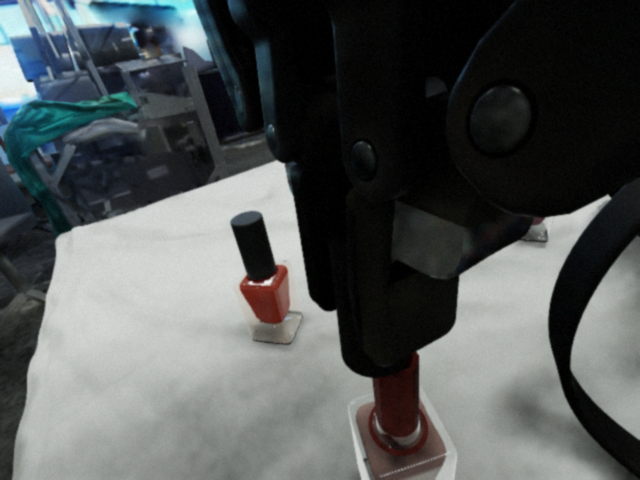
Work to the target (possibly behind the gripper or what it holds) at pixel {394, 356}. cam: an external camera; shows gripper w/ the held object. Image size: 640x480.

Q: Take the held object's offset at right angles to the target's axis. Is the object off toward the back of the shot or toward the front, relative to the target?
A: Toward the front

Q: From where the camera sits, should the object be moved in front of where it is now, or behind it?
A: behind

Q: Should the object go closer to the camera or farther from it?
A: Farther

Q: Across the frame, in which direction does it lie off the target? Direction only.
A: left

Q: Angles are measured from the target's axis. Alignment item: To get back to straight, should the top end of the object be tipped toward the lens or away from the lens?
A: The top end should be tipped 3.8° toward the lens.
